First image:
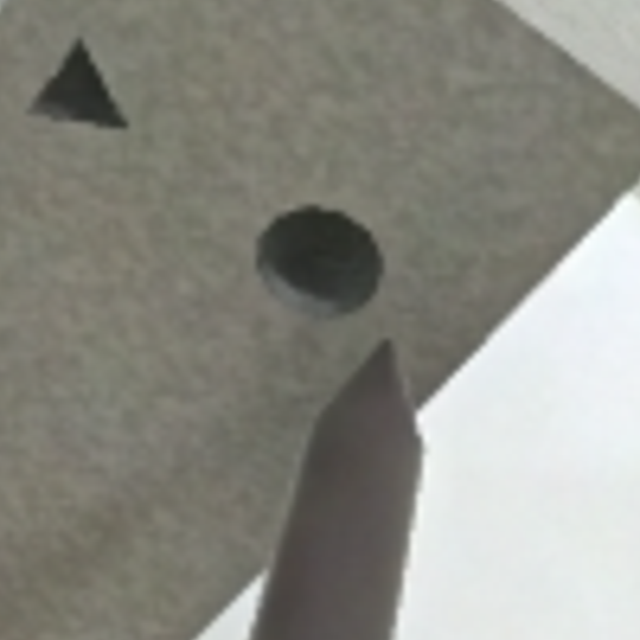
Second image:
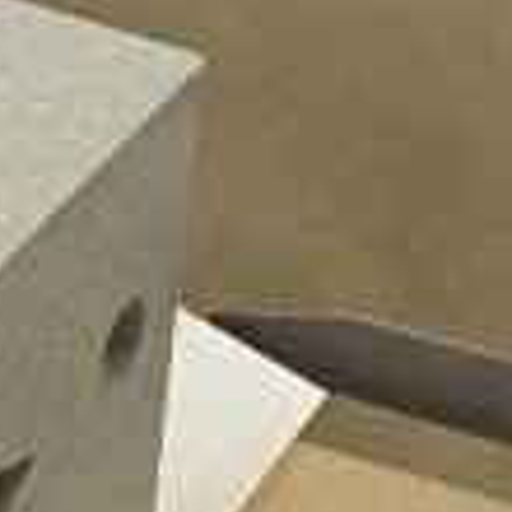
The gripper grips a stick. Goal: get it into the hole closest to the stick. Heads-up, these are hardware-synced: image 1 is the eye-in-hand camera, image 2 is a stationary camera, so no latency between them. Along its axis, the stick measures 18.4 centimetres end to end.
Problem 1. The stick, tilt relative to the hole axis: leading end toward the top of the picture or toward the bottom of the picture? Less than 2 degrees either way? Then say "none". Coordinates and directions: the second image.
down
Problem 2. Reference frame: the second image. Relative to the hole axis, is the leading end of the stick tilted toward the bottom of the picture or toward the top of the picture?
down
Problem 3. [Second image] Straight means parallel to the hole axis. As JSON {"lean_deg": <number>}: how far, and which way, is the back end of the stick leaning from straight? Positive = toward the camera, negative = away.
{"lean_deg": 2}
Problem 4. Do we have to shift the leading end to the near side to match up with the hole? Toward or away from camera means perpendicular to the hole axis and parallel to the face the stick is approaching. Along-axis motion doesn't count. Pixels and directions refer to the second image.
yes
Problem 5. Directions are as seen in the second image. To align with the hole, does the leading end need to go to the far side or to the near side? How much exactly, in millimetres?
4 mm to the near side
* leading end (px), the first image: (387, 343)
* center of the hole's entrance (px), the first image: (318, 263)
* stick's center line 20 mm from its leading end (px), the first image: (353, 497)
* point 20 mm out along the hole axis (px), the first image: (264, 411)
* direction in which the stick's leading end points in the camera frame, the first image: [0.17, -0.48, 0.86]
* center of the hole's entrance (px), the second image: (122, 345)
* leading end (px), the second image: (206, 317)
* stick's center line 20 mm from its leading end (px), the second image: (395, 370)
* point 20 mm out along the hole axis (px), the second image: (310, 412)
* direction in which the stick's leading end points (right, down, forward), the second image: [-0.94, -0.24, 0.26]
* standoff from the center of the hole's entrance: 6 mm
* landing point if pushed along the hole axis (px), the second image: (152, 298)
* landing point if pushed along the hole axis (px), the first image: (399, 301)
